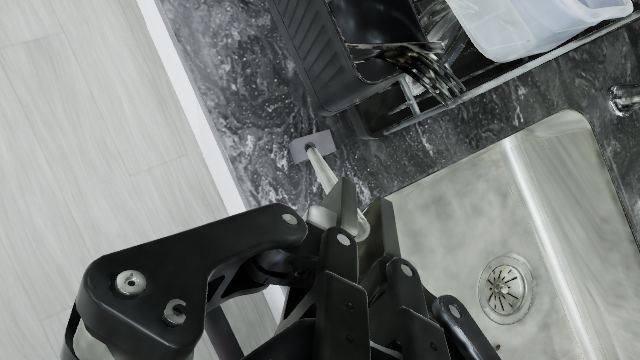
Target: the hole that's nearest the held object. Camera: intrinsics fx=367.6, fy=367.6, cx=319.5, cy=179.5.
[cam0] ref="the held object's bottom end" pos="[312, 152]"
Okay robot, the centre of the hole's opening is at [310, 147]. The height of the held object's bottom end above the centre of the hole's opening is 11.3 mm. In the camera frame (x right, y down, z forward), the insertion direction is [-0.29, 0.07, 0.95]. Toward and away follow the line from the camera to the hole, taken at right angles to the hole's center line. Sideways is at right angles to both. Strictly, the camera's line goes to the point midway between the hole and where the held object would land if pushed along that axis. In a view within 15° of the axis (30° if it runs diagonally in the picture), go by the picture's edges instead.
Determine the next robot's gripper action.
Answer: Tilt the held object's back end 9° toward the top of the picture and 18° away from the viewer, pivoting on its leading end. Shift the held object 5 mm toward the top of the picture and 4 mm away from the viewer. Then push it straight in.
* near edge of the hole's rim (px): [305, 150]
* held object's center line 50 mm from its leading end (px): [317, 161]
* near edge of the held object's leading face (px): [307, 154]
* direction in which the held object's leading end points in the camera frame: [-0.10, -0.21, 0.97]
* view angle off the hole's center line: 18°
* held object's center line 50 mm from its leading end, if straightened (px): [329, 143]
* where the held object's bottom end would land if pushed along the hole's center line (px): [309, 154]
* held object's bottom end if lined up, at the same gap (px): [313, 145]
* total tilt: 20°
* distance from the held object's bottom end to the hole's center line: 6 mm
